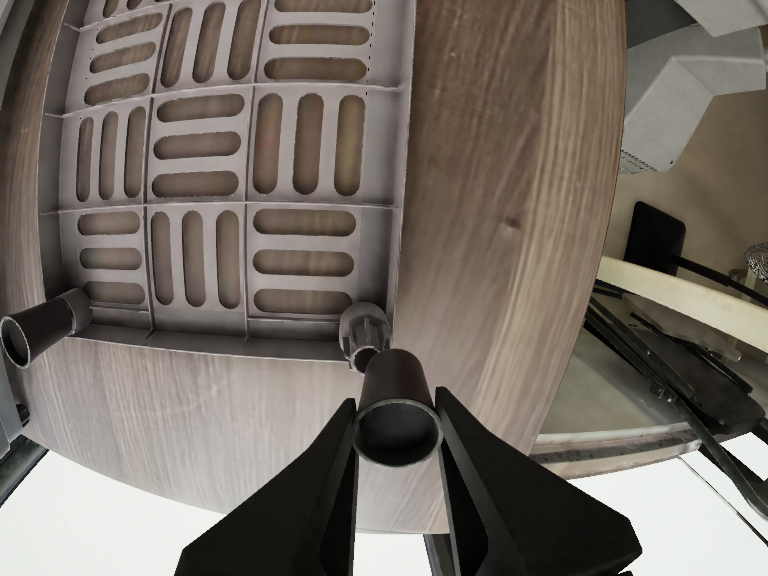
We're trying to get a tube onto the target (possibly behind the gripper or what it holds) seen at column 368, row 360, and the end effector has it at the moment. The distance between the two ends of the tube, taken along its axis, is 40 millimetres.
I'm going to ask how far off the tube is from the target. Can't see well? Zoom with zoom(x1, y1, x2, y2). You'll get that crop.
zoom(290, 300, 460, 470)
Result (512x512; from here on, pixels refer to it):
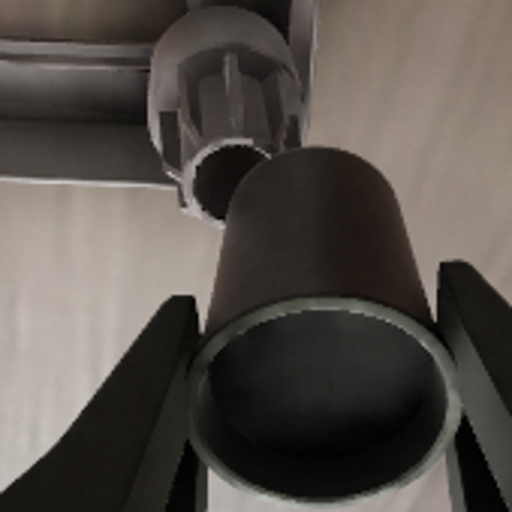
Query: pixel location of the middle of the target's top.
(235, 183)
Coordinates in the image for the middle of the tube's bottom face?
(313, 218)
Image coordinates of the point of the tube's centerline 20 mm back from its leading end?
(317, 302)
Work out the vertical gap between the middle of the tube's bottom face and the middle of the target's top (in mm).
3.9
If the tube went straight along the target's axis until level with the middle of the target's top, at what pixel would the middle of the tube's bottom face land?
(310, 205)
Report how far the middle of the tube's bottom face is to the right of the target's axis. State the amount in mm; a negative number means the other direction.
9.2
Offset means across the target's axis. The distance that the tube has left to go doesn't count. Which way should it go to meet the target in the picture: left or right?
Left
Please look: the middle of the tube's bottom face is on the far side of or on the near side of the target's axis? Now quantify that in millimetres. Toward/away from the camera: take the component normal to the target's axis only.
5.5 mm to the far side
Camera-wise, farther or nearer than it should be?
Farther
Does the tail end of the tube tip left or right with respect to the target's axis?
Left
